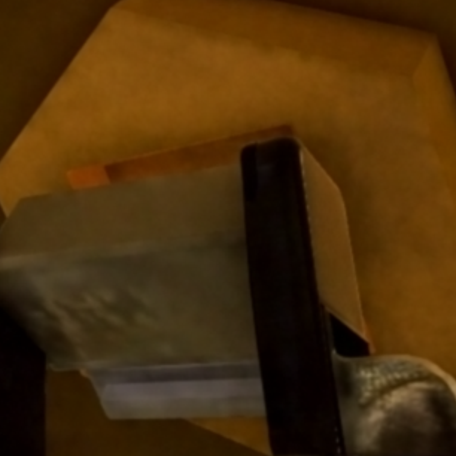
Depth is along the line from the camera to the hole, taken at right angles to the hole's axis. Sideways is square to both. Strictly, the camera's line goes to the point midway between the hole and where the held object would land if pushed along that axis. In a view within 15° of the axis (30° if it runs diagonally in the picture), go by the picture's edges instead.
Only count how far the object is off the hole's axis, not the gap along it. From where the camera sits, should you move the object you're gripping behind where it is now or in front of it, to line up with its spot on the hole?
Behind
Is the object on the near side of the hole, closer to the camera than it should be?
Yes
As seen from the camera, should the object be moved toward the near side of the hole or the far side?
far
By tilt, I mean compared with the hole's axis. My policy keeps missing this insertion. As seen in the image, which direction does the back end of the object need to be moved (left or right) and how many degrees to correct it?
Left, 11.1 degrees
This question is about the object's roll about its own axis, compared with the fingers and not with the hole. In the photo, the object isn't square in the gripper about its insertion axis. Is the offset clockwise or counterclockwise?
Clockwise
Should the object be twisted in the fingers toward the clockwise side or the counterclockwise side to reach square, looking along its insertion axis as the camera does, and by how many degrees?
the counterclockwise side, 5.7 degrees
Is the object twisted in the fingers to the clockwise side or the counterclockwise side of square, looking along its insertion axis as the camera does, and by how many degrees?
the clockwise side, 5.7 degrees
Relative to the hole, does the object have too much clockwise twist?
Yes.
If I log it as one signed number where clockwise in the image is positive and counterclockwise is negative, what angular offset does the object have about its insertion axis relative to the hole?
6.5°
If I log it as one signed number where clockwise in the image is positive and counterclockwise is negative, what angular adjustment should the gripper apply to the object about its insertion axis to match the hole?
-6.5°
